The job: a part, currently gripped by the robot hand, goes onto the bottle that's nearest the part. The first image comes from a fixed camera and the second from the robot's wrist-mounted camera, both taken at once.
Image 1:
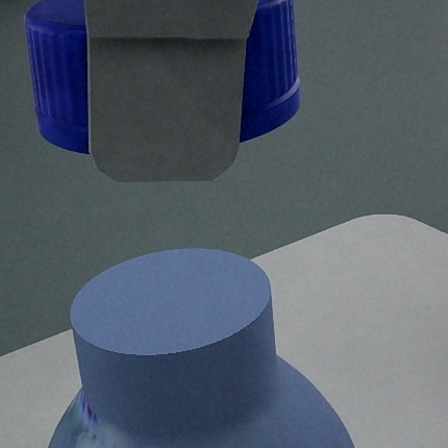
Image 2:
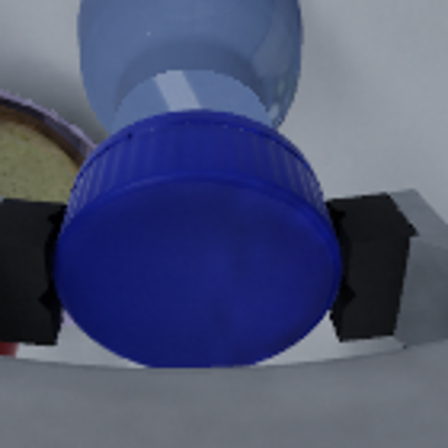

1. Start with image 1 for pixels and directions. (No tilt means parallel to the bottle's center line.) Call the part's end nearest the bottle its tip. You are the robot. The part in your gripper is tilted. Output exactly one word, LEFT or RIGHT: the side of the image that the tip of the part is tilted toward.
LEFT
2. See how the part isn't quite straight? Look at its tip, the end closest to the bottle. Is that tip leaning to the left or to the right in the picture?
Left
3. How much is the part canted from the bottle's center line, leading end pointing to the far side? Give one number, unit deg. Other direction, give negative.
-0.9
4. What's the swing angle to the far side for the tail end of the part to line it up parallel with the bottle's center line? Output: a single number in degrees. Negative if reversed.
-0.9
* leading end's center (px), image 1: (168, 111)
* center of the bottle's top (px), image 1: (170, 296)
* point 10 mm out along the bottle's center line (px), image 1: (163, 243)
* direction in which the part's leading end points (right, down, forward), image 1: [0.09, 0.90, 0.43]
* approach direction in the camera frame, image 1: [0.13, 0.89, 0.44]
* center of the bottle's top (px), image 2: (193, 141)
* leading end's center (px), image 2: (196, 218)
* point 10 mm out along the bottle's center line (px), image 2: (194, 166)
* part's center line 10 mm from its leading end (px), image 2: (196, 256)
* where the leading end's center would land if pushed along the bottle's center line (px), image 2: (192, 125)
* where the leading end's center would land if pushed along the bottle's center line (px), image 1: (192, 292)
